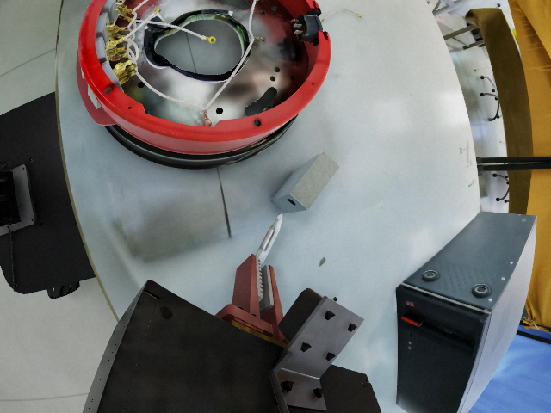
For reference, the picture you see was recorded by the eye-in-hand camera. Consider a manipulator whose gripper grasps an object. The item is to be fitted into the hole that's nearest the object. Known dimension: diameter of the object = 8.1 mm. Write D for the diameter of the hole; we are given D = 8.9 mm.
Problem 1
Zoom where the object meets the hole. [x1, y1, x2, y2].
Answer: [220, 170, 320, 270]
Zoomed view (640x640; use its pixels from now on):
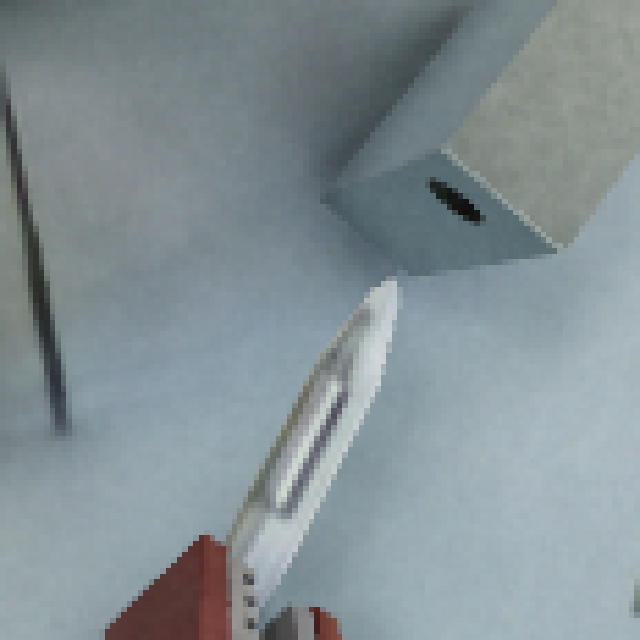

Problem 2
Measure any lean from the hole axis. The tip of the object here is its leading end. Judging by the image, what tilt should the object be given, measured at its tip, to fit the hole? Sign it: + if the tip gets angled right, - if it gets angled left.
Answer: 10°

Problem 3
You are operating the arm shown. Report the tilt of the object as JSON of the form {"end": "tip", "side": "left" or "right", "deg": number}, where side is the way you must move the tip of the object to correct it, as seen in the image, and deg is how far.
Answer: {"end": "tip", "side": "right", "deg": 10}

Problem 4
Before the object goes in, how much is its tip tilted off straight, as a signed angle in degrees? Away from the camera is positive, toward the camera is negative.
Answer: +12°

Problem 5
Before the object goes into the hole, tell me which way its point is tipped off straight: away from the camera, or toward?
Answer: Away

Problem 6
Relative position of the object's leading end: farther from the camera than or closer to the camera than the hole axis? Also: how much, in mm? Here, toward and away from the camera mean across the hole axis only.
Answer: Unclear from this view: somewhere between 10 mm closer and 2 mm farther. A closer look or another angle would help.

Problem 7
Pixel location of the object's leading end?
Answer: [393, 281]

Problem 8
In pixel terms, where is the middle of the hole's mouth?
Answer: [455, 201]

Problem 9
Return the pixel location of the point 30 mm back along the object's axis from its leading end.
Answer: [290, 483]

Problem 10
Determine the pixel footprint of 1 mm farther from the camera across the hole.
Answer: 2.1

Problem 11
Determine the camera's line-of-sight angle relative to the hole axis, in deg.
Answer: 75 degrees

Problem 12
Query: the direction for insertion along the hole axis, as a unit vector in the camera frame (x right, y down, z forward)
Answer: [0.61, -0.77, 0.21]

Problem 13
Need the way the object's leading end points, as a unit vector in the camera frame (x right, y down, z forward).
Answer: [0.43, -0.81, 0.41]

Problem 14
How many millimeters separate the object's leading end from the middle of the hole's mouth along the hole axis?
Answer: 13 mm

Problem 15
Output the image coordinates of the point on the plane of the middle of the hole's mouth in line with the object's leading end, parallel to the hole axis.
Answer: [455, 202]

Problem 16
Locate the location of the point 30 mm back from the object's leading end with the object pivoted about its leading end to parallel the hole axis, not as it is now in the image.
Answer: [249, 466]
